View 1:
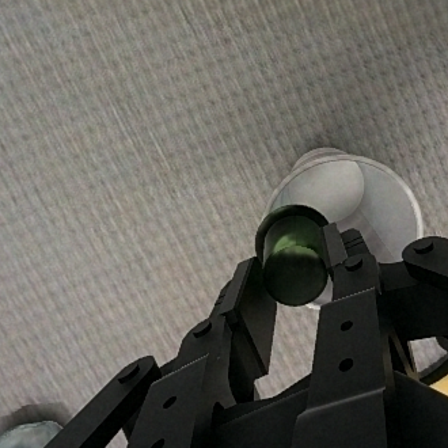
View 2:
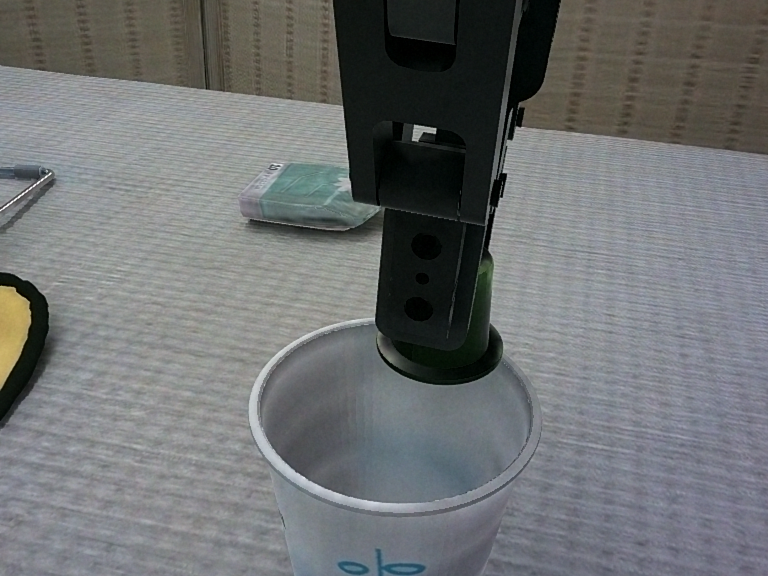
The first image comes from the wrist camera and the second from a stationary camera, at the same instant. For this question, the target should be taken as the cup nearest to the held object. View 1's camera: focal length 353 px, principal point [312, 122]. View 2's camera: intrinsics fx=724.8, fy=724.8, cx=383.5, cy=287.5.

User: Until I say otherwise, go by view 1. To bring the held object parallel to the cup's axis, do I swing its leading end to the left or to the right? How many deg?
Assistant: 0 deg
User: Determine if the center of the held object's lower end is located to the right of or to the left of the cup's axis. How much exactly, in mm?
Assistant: 21 mm left
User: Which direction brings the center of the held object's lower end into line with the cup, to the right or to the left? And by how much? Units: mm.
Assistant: 21 mm right
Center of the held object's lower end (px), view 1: [294, 242]
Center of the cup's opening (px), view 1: [342, 236]
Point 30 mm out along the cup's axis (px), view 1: [353, 270]
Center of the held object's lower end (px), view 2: [439, 345]
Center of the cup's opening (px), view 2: [394, 397]
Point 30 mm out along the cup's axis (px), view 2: [400, 298]
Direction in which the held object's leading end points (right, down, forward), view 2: [-0.03, 0.85, 0.53]
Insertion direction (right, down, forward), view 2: [-0.04, 0.85, 0.53]
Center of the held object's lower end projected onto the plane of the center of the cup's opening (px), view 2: [438, 356]
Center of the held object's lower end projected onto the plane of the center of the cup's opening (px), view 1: [294, 238]
